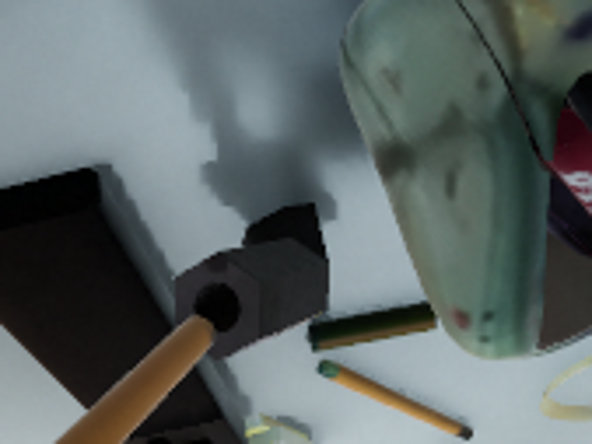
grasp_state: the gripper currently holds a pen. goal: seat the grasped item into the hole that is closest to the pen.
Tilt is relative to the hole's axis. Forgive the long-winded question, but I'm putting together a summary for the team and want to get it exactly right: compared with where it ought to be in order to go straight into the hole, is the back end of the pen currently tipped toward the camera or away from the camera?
Toward
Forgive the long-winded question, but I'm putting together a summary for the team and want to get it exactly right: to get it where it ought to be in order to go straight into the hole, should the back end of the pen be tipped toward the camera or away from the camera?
Away
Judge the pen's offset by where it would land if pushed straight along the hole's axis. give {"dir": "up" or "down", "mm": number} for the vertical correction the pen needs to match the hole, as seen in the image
{"dir": "up", "mm": 3.7}
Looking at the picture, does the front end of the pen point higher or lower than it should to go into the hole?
higher
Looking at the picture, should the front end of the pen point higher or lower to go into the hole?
lower
